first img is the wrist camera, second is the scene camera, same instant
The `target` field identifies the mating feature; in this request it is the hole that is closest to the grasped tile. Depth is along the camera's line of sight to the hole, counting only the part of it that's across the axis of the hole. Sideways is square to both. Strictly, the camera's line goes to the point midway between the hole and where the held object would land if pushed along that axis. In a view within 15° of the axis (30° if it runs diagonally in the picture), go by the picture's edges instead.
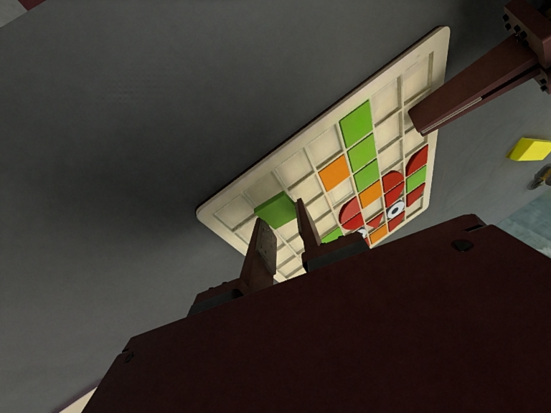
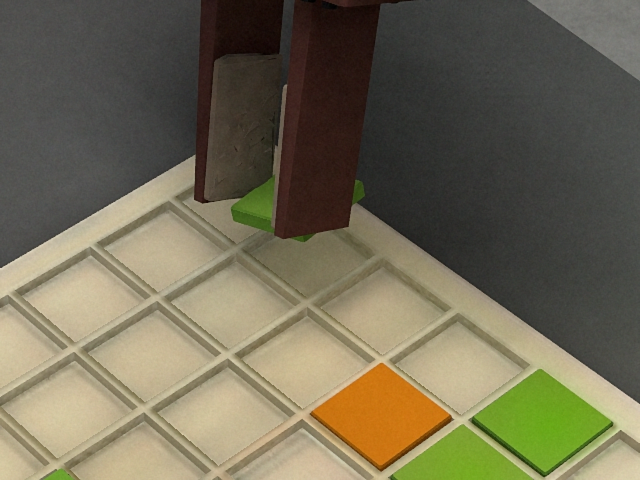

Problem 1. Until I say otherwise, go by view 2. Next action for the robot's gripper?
Tilt the grasped tile's back end 10.0° right and 12.3° to the near side, pivoting on its leading end. Twist it 8.6° clockwise, as seen from its back end. Move the grasped tile 3 mm right and 3 mm to the far side. Then push it straight in.
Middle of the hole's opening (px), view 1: (266, 192)
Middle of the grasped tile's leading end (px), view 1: (278, 209)
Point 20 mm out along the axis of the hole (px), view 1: (275, 206)
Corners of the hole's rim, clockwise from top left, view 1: (243, 191), (272, 170), (286, 193), (260, 211)
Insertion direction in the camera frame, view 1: [-0.39, -0.57, 0.73]
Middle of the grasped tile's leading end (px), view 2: (299, 207)
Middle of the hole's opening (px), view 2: (309, 250)
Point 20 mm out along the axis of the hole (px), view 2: (310, 198)
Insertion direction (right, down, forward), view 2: [-0.01, 0.72, 0.69]
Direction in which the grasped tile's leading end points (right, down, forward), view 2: [0.17, 0.84, 0.52]
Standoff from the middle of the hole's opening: 19 mm
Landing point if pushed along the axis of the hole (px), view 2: (299, 258)
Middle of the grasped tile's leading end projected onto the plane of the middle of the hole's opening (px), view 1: (268, 195)
